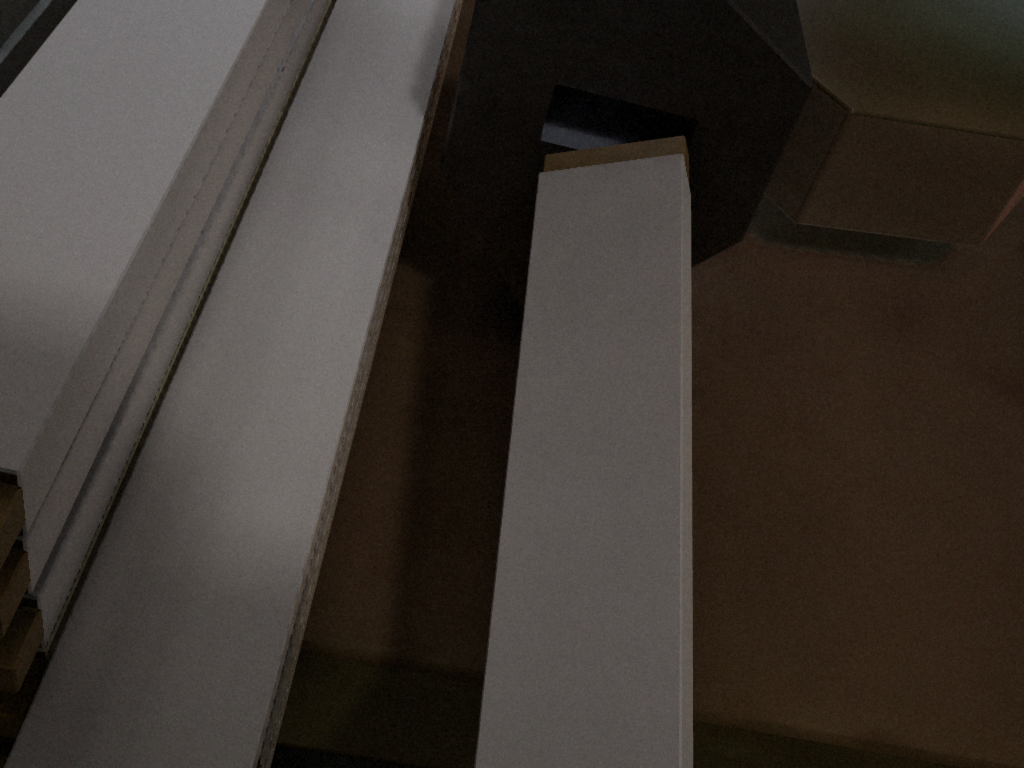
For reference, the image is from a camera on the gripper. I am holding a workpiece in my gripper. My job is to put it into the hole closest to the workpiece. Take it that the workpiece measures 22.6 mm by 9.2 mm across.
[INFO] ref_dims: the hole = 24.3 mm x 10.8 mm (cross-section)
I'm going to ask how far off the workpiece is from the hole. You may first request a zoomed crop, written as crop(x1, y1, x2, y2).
crop(320, 10, 940, 630)
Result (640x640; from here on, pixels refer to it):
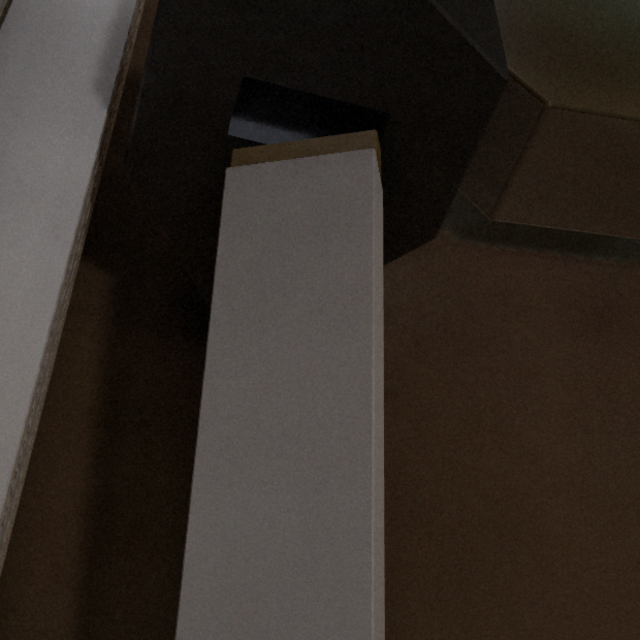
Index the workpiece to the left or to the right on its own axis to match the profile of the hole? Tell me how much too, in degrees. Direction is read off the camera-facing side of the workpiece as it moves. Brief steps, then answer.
Across its leading end, its midline runs from (235, 159) to (379, 140)
Matched to the hole, that would run from (235, 134) to (375, 165)
So it's rolled about 27° to the left
Final answer: right, 27°
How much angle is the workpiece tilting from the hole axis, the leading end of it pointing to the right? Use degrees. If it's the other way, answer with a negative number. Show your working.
Leading end at (306, 149)
50 mm back along its center line: (292, 412)
If it were straight, that would be at (298, 367)
The difference has a component of 4.5 px to the left
At about 7.86 px/mm, that's 4.5 / 7.86 = 0.6 mm
Its tail end leans asin(0.6 / 50) = 1° that way, so its leading end points to the right
Final answer: +1
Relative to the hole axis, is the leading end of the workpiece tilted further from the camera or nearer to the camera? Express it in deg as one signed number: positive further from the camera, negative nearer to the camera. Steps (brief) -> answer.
Leading end at (306, 149)
50 mm back along its center line: (292, 412)
If it were straight, that would be at (298, 367)
The difference has a component of 48.6 px further from the camera
At about 5.67 px/mm, that's 48.6 / 5.67 = 8.6 mm
Its tail end leans asin(8.6 / 50) = 10° that way, so its leading end points nearer to the camera
Final answer: -10
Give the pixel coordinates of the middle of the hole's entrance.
(308, 124)
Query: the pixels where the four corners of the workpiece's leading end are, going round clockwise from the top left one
(231, 148), (376, 128), (381, 151), (238, 170)
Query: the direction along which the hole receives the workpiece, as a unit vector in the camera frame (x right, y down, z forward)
[0.08, -0.69, 0.72]
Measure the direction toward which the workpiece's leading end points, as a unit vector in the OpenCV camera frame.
[0.09, -0.80, 0.59]
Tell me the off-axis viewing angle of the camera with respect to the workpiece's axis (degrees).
42°
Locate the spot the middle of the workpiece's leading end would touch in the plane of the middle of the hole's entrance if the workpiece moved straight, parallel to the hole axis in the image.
(307, 122)
